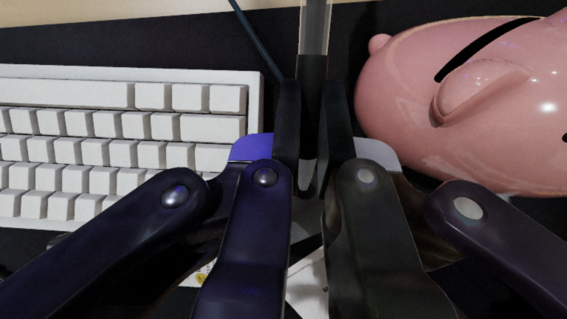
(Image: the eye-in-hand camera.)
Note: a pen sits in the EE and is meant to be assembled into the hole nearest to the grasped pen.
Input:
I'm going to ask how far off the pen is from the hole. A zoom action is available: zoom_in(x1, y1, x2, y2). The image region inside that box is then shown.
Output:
zoom_in(230, 110, 350, 230)
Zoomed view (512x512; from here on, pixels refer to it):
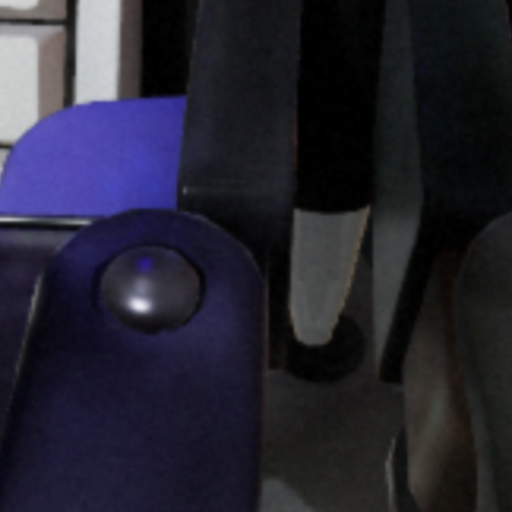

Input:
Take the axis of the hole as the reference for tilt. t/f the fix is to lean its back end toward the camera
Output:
true

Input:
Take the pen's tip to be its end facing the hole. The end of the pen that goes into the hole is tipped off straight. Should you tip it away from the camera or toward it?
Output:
away

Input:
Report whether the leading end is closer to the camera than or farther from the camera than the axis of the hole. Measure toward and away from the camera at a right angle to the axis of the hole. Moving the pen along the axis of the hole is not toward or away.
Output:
closer

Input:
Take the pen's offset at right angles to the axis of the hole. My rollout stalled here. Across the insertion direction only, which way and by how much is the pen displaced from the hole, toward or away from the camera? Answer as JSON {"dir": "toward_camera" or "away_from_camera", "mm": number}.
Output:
{"dir": "toward_camera", "mm": 3.5}
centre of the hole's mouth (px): (317, 342)
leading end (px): (313, 336)
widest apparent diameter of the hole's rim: 98 px
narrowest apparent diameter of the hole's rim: 76 px
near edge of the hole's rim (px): (312, 382)
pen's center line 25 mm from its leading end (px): (328, 114)
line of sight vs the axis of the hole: 38°
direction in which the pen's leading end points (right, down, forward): [-0.02, 0.90, 0.44]
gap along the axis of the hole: 5.5 mm
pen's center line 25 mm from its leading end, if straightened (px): (335, 157)
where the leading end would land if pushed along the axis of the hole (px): (309, 366)
